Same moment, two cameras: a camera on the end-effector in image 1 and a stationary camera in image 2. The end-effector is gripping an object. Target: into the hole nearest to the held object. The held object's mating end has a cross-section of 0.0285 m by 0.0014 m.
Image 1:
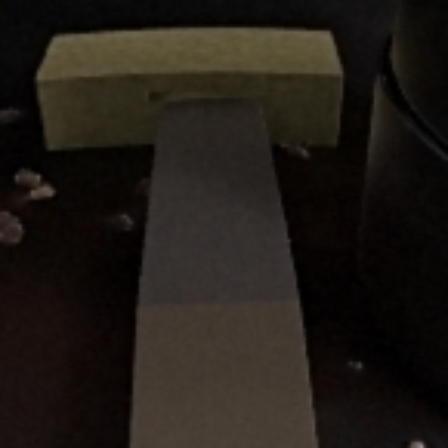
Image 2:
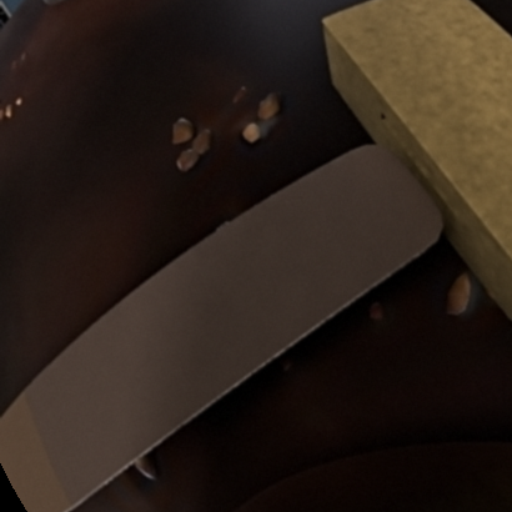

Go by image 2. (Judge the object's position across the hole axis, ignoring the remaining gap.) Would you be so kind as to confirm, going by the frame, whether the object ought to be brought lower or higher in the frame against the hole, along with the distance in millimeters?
Higher, 3.2 mm
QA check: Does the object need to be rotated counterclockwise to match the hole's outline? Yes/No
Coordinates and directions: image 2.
No
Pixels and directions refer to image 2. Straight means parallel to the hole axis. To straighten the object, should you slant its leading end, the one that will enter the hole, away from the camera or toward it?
toward
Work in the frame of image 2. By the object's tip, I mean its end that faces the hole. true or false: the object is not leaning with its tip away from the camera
false
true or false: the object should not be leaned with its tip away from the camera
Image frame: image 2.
true
